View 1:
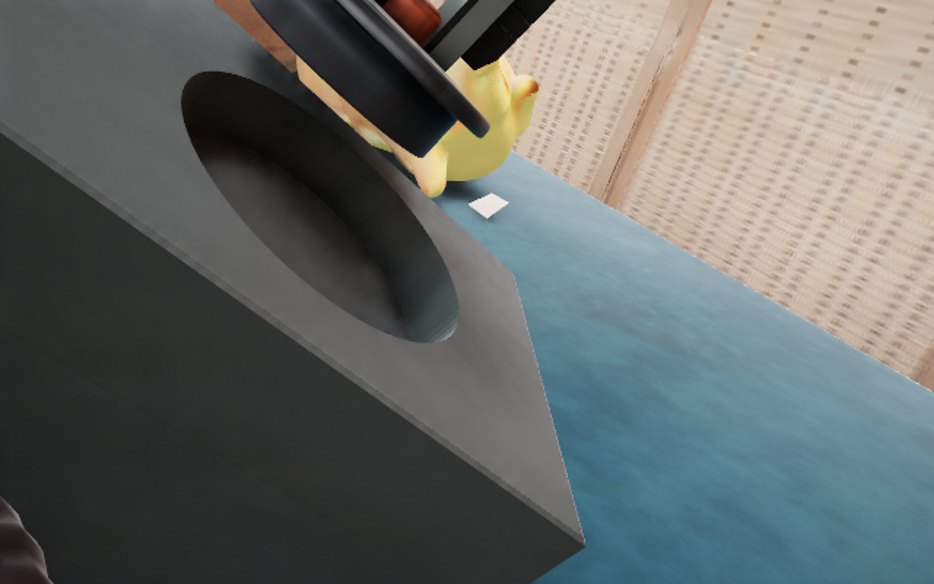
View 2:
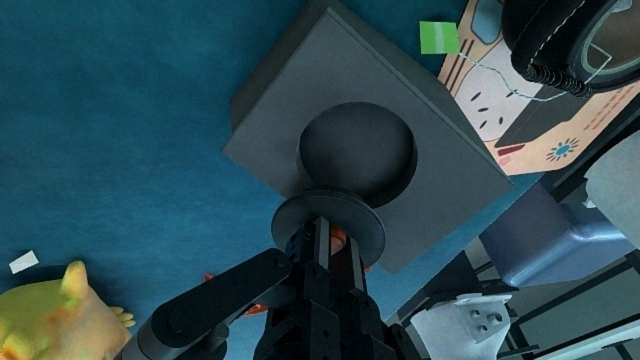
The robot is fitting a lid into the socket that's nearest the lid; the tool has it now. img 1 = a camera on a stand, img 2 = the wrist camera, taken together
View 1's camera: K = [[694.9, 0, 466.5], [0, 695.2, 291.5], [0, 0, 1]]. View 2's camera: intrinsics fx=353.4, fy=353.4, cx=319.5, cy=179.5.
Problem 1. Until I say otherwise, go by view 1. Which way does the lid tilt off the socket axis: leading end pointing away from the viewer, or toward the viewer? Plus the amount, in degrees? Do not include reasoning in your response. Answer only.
toward, 9 deg
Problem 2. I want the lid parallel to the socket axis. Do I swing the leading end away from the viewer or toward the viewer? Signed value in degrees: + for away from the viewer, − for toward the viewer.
9
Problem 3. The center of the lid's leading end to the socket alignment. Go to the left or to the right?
right
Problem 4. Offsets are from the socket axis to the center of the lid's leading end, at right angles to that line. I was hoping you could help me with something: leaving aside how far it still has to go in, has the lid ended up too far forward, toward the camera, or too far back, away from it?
back
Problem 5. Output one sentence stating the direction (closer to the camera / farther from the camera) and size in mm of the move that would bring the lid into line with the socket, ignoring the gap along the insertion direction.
Move it 31.0 mm closer to the camera.
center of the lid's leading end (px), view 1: (340, 81)
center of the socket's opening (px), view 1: (338, 203)
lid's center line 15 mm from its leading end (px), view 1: (386, 28)
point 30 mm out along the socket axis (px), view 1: (450, 91)
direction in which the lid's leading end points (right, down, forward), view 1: [-0.69, 0.70, 0.18]
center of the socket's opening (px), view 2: (355, 161)
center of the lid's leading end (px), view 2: (330, 218)
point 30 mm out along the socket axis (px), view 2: (356, 189)
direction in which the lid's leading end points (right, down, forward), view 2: [0.17, -0.59, 0.79]
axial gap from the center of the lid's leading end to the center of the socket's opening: 9.5 mm
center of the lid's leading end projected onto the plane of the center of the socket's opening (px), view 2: (331, 209)
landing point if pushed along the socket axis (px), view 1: (312, 111)
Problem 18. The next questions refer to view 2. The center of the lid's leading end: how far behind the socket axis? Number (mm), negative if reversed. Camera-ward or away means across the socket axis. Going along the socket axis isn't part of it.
32.7
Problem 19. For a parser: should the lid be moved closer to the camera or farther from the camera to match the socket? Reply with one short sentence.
It should be moved closer to the camera.
